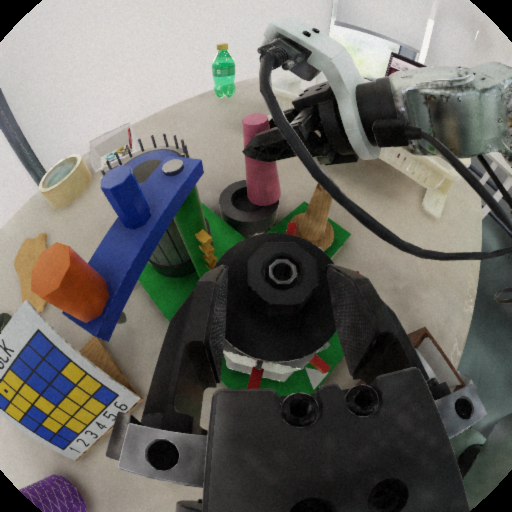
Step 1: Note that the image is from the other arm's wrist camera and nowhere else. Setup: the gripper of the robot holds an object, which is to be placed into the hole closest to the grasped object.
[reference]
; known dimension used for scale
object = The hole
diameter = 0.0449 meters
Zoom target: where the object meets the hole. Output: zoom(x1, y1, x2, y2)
zoom(190, 60, 360, 230)
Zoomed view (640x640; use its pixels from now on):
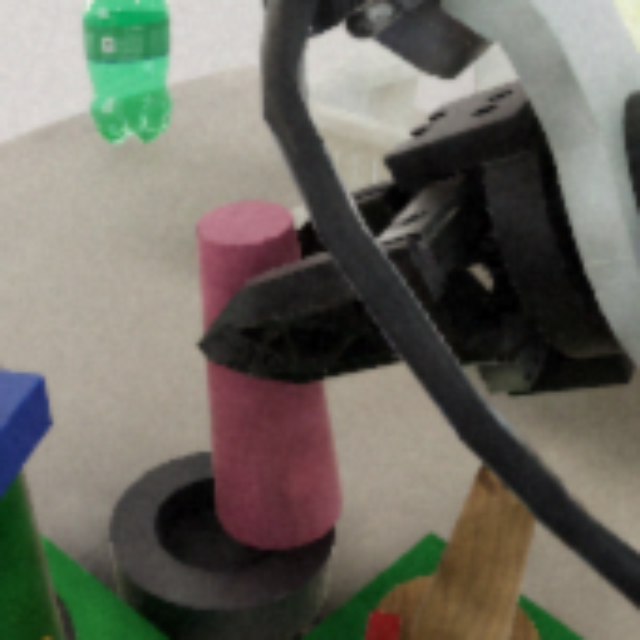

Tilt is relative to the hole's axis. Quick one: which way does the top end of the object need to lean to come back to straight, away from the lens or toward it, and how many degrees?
Away from the lens, 3.0°

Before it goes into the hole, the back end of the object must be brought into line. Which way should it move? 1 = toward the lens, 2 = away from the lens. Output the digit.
2

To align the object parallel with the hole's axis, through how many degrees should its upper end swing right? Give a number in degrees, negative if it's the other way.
6.8

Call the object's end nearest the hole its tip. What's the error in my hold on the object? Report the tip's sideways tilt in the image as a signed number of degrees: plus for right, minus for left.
6.8°

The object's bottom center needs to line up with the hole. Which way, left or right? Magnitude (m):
left, 0.0189 m
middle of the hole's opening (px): [221, 521]
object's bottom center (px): [279, 501]
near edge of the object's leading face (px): [280, 549]
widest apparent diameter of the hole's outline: 135 px
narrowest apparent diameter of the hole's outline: 94 px
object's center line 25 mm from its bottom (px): [273, 446]
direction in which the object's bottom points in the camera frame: [0.11, 0.46, 0.88]
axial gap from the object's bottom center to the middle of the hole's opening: 0.0072 m
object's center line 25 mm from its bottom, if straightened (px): [282, 443]
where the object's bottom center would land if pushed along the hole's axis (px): [278, 516]
